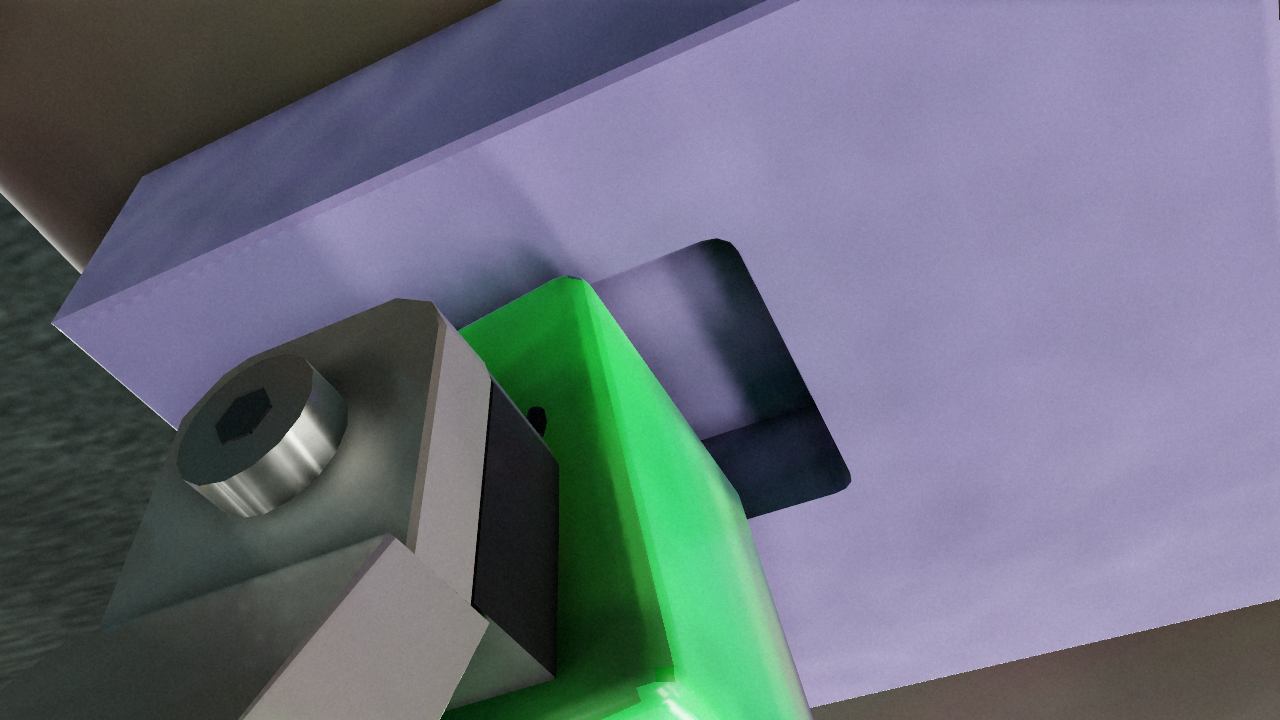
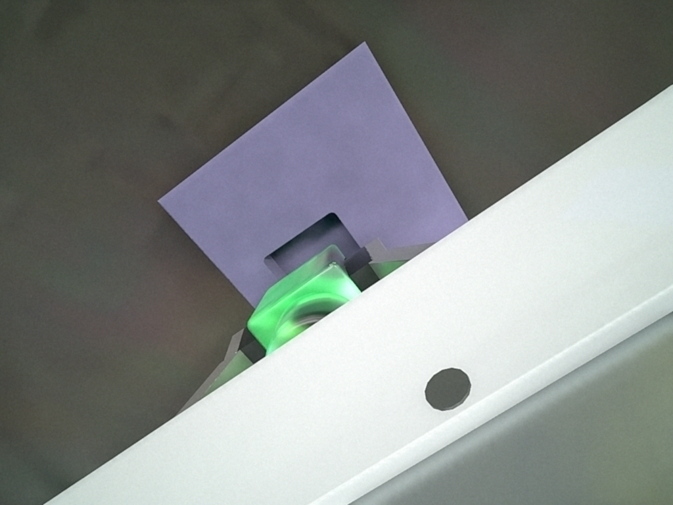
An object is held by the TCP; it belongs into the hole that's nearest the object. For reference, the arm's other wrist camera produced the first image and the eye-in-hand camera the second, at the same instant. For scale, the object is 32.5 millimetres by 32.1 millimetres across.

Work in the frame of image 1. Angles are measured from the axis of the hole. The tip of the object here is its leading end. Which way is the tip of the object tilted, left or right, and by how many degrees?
Left, 10 degrees
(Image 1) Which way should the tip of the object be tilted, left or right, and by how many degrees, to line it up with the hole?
Right, 10 degrees
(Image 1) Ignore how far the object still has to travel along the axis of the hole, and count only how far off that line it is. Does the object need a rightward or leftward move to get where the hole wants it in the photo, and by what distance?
Rightward, 10 mm
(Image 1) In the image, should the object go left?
No
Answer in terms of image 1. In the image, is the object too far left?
Yes
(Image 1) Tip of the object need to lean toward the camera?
Yes
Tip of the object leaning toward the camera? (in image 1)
No
